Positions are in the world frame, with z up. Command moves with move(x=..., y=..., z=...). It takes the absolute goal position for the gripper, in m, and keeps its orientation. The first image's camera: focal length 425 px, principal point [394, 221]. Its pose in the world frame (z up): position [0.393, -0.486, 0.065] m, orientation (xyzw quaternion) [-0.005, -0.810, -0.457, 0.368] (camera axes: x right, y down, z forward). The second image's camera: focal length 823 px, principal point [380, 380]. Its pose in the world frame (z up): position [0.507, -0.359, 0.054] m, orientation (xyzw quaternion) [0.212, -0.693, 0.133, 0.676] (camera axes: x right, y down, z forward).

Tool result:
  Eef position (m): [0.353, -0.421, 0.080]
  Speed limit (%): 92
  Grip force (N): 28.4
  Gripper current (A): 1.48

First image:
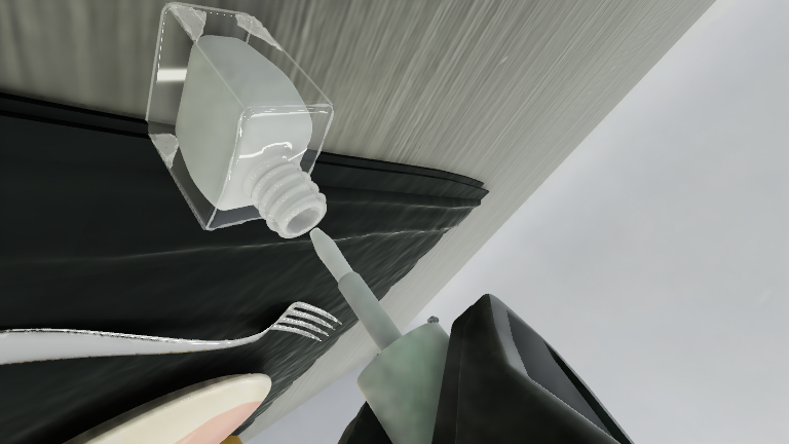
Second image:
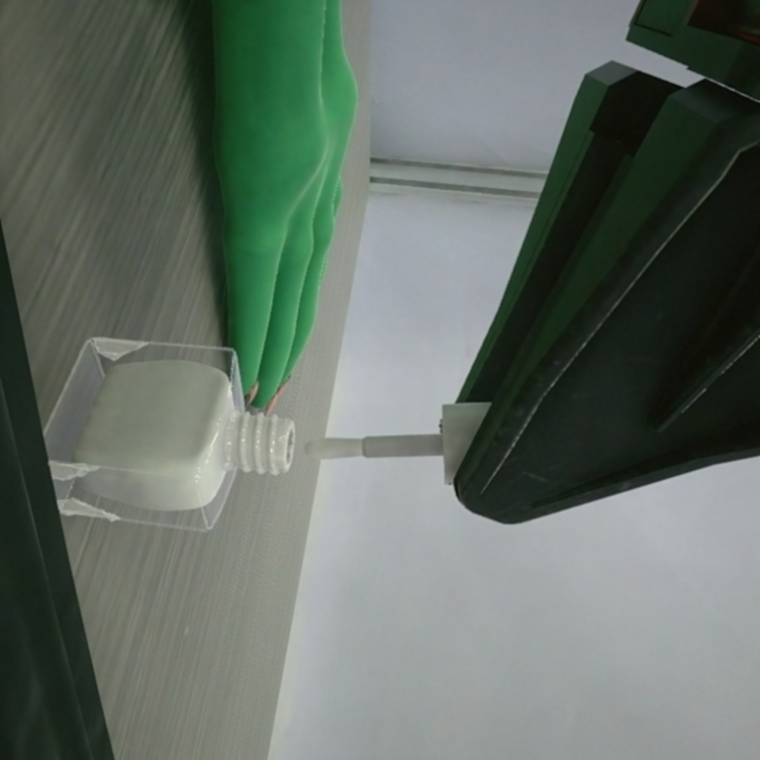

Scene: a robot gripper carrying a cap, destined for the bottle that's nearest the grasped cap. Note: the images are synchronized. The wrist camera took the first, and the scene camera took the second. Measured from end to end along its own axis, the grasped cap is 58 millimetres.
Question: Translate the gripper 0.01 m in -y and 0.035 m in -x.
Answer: move(x=0.318, y=-0.431, z=0.080)
